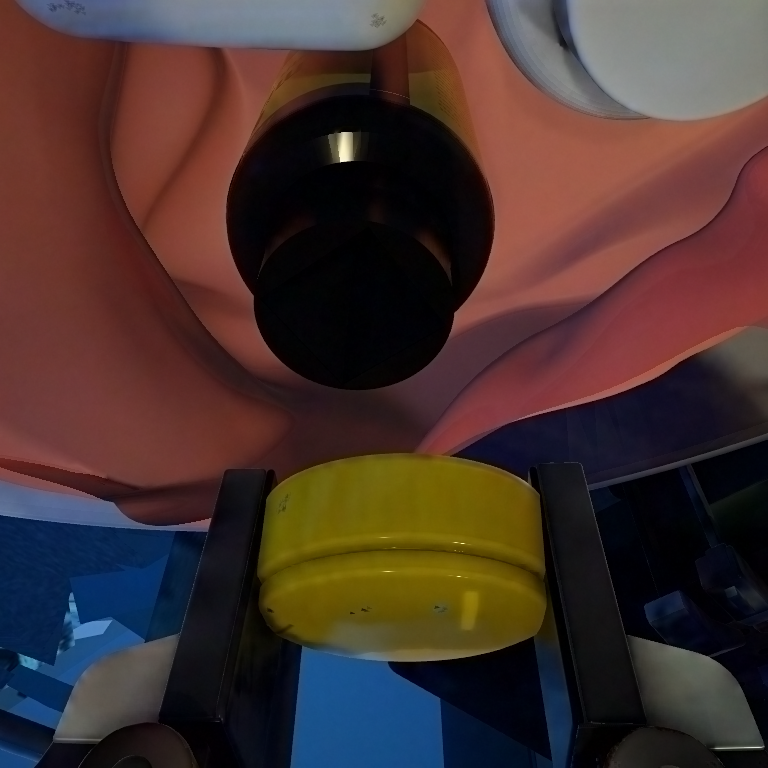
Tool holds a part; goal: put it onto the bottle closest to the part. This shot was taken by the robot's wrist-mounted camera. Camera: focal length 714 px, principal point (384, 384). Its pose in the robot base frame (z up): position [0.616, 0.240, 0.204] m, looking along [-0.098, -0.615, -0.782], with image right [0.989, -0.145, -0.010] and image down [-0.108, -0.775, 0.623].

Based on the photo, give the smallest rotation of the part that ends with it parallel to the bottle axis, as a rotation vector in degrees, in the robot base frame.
[-17, 3, 0]
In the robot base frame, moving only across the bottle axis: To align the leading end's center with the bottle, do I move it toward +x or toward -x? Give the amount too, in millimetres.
-x, 5.1 mm
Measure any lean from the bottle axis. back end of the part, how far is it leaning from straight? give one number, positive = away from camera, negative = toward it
+17.5°
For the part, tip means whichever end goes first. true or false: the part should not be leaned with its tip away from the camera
false
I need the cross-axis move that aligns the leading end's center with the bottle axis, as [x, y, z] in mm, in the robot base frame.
[-5.1, 19.0, 0.0]
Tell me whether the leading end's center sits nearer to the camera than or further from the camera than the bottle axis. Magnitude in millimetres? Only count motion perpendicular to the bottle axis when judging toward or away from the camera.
Further, 17.9 mm
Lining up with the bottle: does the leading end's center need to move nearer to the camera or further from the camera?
Nearer
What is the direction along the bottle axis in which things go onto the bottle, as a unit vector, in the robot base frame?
[0.00, 0.00, -1.00]
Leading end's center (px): (403, 519)
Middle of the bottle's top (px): (354, 312)
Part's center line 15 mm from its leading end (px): (404, 626)
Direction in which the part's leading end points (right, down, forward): [0.01, -0.83, 0.56]
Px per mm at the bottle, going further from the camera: 5.4
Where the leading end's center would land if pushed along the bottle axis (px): (401, 400)
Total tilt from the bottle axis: 17.5°
